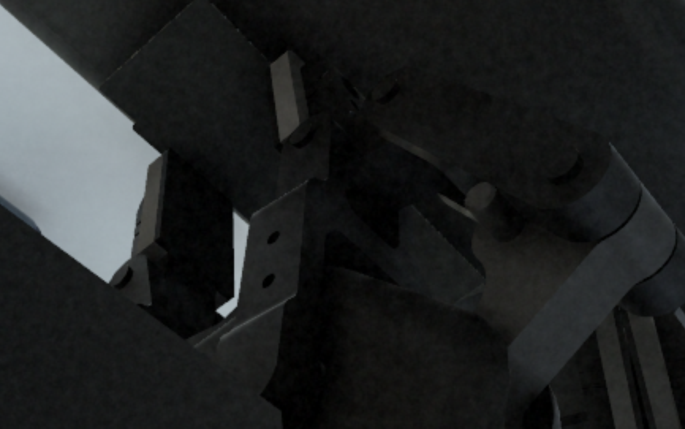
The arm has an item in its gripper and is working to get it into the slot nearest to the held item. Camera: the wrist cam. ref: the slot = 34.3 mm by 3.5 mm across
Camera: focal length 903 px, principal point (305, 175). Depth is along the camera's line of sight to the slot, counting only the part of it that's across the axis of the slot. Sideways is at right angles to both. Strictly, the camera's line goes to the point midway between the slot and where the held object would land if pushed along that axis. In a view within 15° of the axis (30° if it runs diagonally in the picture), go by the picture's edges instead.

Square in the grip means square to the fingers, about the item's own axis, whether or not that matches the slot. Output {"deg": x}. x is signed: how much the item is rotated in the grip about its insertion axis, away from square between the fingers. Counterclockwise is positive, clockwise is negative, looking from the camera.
{"deg": 2}
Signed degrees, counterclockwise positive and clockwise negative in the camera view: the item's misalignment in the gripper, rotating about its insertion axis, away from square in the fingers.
2°
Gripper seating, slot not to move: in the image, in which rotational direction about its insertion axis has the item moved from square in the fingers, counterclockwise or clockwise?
Counterclockwise
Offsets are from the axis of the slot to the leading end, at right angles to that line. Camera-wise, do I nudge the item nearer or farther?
nearer
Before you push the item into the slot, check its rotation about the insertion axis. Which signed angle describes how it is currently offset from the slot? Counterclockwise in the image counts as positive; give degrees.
+20°
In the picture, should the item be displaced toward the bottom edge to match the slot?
No
